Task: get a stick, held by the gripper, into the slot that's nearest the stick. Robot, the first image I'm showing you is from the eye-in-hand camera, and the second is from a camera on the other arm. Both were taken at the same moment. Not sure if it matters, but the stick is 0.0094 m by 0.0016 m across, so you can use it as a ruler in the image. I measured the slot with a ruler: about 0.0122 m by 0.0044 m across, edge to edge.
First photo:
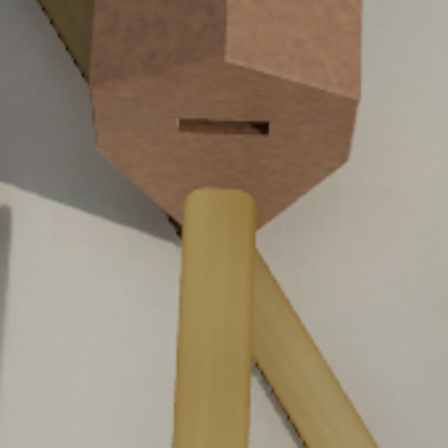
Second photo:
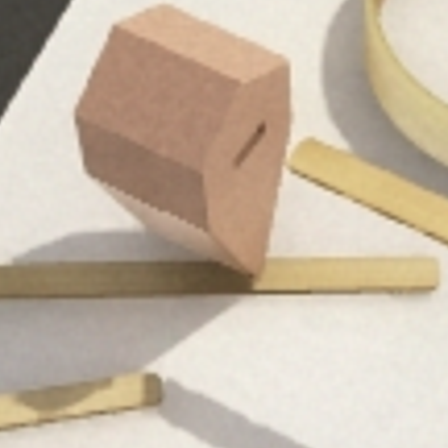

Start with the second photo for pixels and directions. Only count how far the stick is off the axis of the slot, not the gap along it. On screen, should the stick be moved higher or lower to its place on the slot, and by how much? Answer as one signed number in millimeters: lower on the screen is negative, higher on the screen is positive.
-3 mm
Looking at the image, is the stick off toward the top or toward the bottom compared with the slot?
It's off toward the top of the image.
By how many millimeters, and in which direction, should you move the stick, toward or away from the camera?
4 mm away from the camera
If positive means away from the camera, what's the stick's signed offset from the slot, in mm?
-4 mm
